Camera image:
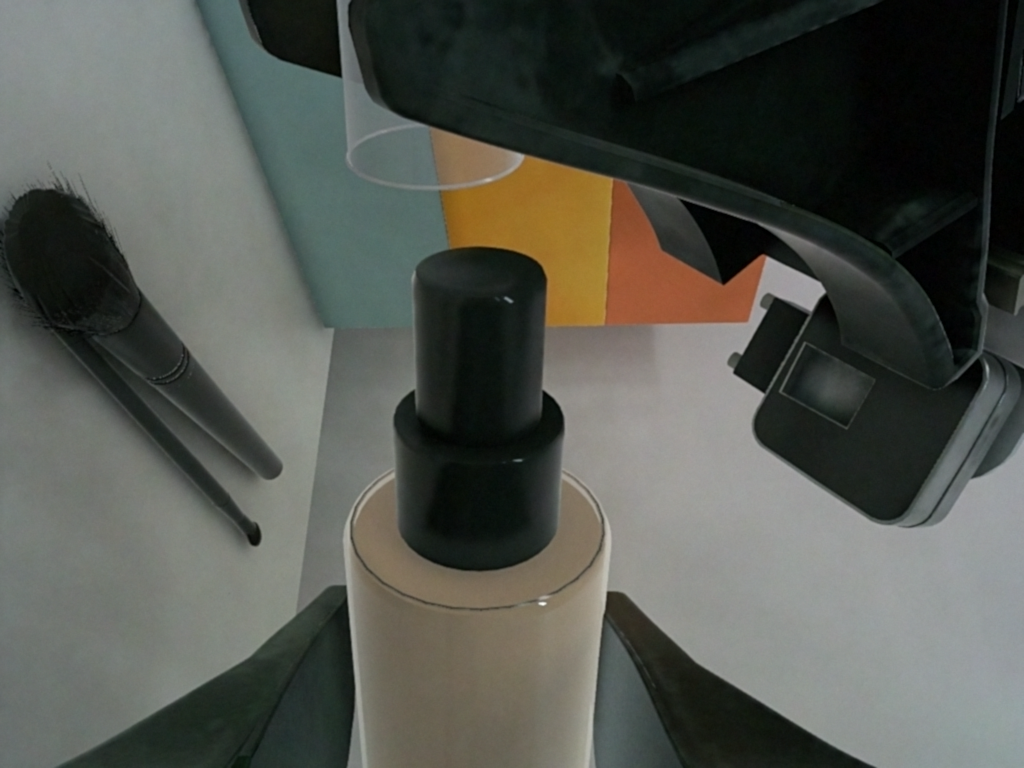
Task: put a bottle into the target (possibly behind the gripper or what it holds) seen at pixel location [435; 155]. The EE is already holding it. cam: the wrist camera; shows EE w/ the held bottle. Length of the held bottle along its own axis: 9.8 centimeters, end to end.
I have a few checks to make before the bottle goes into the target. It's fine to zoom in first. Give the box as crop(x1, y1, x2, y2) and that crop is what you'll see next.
crop(240, 60, 840, 660)
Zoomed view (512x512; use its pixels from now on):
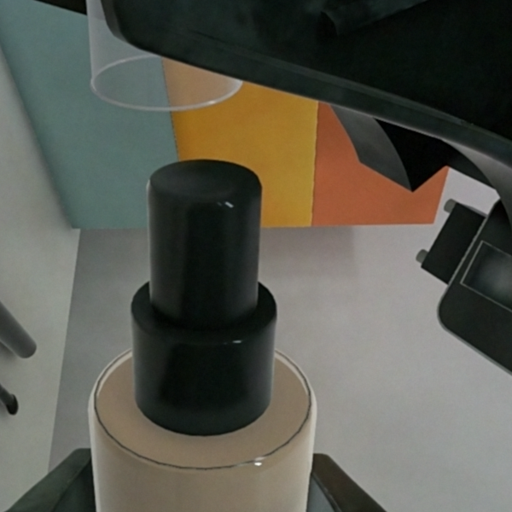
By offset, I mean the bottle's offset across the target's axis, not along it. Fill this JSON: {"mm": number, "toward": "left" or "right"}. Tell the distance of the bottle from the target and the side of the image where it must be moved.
{"mm": 5.1, "toward": "left"}
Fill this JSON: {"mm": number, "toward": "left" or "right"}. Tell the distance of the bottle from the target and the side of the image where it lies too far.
{"mm": 5.1, "toward": "right"}
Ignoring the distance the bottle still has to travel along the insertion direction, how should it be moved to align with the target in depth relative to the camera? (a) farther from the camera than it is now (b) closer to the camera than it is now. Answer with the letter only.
a
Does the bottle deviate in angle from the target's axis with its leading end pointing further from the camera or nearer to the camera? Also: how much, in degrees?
5 deg further
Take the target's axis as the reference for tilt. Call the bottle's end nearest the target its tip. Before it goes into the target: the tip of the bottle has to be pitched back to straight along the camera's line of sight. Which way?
Toward the lens
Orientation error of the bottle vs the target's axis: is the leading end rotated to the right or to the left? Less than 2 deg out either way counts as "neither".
neither
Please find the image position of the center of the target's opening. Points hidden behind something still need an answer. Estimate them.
(166, 81)
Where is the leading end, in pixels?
(204, 176)
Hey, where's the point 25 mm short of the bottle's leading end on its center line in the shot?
(203, 326)
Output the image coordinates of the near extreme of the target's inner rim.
(166, 110)
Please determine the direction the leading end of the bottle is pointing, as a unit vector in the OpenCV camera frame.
[0.02, -0.86, -0.50]
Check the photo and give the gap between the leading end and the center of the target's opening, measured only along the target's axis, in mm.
7.9
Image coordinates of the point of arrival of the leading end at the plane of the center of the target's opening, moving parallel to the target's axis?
(204, 123)
